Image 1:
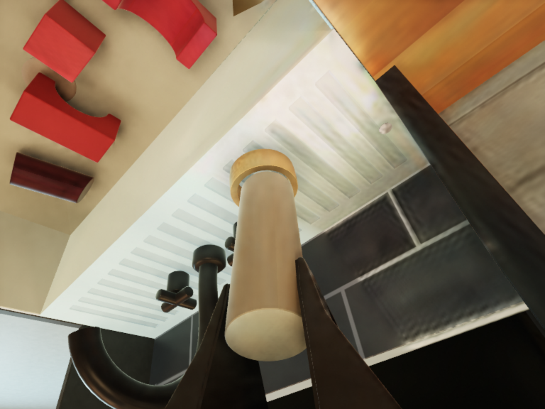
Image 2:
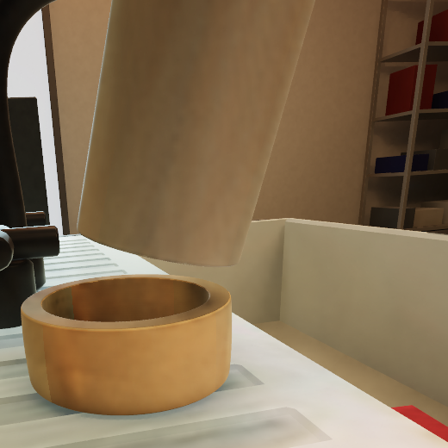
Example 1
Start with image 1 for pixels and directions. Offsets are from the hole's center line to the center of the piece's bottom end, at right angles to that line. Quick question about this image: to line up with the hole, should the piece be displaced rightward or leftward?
It should be displaced leftward.
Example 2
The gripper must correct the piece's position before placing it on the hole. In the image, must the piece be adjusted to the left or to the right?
To the left
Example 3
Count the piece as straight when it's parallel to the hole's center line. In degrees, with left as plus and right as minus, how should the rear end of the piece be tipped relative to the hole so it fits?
-5°
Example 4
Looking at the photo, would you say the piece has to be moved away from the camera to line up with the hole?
Yes
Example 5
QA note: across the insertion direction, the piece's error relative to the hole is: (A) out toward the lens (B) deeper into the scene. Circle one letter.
A
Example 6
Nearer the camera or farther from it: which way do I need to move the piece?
Farther from it.
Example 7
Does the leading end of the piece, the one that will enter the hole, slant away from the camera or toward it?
away
